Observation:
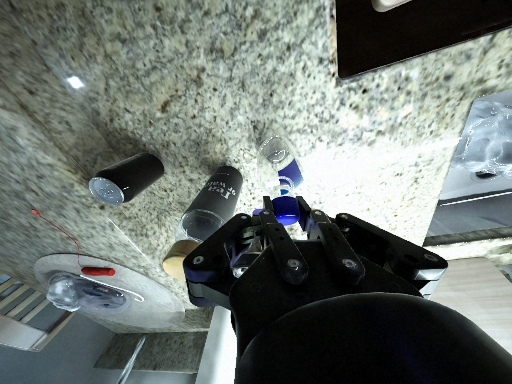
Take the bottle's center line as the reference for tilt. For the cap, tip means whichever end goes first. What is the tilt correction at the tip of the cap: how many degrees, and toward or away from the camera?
24° away from the camera
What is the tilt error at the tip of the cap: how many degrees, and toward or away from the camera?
24° toward the camera
